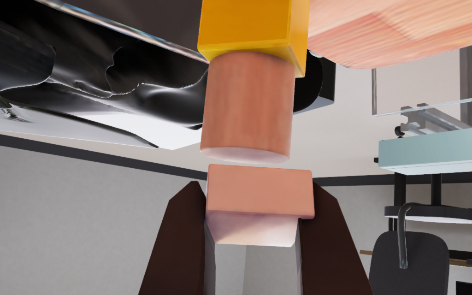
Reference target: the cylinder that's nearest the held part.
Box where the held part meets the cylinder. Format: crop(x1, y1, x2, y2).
crop(120, 75, 340, 295)
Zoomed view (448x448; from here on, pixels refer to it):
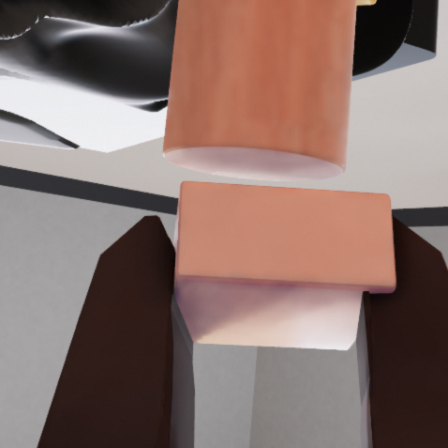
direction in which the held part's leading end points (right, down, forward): [0.02, -0.87, 0.50]
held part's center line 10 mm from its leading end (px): [272, 288]
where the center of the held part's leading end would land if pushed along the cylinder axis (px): [276, 167]
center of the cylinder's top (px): [253, 166]
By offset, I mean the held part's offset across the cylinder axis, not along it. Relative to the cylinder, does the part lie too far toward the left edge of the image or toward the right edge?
It lies too far toward the right edge.
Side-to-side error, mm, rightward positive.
3.6 mm
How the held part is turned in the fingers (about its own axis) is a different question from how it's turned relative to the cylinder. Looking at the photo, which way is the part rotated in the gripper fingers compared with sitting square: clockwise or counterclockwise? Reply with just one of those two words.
clockwise
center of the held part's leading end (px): [271, 227]
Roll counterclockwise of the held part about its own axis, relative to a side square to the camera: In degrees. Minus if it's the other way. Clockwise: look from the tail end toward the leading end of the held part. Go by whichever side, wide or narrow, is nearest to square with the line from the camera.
-8.4
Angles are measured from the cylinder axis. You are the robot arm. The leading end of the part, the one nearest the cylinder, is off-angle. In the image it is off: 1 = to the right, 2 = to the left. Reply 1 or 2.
2
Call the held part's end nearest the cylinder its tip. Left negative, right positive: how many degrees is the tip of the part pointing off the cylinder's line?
-4.3°
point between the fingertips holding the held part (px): [269, 248]
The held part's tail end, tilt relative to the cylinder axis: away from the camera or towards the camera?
towards
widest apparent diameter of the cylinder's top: 184 px
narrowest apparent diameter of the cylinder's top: 31 px
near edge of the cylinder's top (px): [253, 148]
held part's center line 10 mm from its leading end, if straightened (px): [266, 292]
